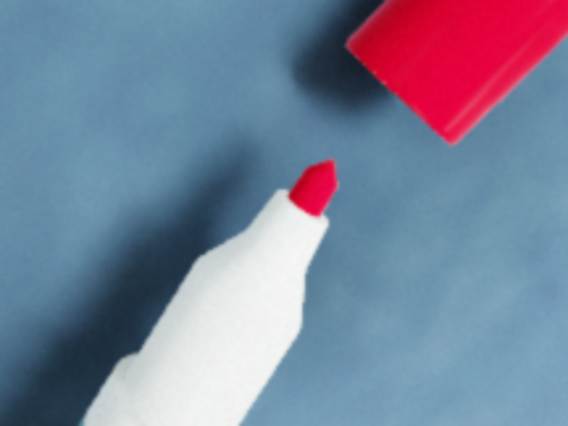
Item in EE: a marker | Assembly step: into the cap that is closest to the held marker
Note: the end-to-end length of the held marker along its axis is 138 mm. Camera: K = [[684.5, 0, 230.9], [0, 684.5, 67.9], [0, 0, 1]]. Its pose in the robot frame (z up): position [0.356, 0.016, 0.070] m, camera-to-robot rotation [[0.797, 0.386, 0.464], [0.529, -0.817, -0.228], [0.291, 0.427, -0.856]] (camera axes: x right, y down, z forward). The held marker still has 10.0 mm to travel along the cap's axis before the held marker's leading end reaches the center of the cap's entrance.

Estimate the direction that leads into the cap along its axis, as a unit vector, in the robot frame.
[0.20, 0.98, 0.00]
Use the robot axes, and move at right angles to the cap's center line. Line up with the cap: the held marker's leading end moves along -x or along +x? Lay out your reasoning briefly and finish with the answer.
Move right ≈ 0.0 mm, along [0.73, -0.15, 0.66]
Move farther from the camera ≈ 3.9 mm, along [0.65, -0.14, -0.75]
x: 0.0 × 0.73 + 3.9 × 0.65 = 2.5 mm
Answer: +x
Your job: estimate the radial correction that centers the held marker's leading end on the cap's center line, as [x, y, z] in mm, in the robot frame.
[2.5, -0.5, -2.9]
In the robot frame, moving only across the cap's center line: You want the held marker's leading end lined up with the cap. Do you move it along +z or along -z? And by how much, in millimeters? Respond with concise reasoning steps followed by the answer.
Move right ≈ 0.0 mm, along [0.73, -0.15, 0.66]
Move farther from the camera ≈ 3.9 mm, along [0.65, -0.14, -0.75]
z: 0.0 × 0.66 + 3.9 × -0.75 = -2.9 mm
Answer: -z, 2.9 mm
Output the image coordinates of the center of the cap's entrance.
[396, 94]
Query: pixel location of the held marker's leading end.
[334, 158]
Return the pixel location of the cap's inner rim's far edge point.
[396, 95]
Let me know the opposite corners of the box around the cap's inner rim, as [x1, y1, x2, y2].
[351, 52, 443, 138]
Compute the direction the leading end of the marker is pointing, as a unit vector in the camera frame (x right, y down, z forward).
[0.52, -0.85, -0.09]
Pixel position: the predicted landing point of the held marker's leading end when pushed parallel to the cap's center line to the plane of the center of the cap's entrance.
[397, 94]
